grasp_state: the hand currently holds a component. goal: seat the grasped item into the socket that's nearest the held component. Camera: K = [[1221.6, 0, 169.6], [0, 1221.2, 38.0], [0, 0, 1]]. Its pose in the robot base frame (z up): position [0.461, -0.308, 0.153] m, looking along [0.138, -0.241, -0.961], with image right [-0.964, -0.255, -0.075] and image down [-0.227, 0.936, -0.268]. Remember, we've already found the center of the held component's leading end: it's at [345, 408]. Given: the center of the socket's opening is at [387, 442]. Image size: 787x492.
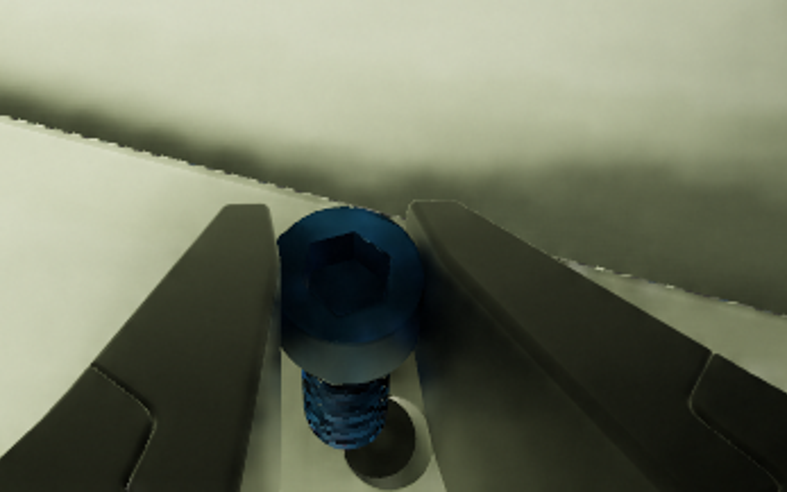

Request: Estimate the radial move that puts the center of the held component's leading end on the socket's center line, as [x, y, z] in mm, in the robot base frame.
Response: [-5.1, 2.1, 0.0]
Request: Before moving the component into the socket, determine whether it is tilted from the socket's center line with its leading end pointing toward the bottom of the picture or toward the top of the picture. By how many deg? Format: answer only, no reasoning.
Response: down, 24°
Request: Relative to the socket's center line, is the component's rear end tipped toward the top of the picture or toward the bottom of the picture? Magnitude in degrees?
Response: up, 24°
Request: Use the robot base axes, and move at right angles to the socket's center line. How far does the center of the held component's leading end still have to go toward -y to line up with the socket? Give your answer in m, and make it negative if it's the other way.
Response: -0.002
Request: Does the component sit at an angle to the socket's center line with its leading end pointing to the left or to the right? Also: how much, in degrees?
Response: right, 2°
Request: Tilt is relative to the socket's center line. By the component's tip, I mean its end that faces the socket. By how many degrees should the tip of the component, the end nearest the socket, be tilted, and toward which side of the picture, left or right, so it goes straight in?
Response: 2° to the left
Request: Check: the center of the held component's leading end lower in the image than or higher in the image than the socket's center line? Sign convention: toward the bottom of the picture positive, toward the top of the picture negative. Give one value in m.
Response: -0.003
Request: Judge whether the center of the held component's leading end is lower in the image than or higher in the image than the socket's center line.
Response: higher
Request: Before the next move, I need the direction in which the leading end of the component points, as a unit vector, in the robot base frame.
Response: [-0.14, 0.38, -0.91]
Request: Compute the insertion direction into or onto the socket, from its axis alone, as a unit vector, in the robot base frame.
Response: [0.00, 0.00, -1.00]
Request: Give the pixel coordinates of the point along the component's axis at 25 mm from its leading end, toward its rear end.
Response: [346, 289]
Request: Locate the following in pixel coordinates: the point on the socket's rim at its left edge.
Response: [343, 442]
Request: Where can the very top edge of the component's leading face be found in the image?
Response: [343, 369]
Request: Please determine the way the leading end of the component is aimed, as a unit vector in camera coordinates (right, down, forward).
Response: [0.11, 0.63, 0.77]
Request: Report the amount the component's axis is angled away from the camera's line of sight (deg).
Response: 23°
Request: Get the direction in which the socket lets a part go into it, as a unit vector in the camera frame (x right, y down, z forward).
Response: [0.07, 0.27, 0.96]
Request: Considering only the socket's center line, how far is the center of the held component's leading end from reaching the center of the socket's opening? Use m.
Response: Can't tell exactly from nearly end-on: probably 0.000 to 0.015 m. A side view would help.
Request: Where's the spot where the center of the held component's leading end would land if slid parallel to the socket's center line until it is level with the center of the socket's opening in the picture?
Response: [342, 407]
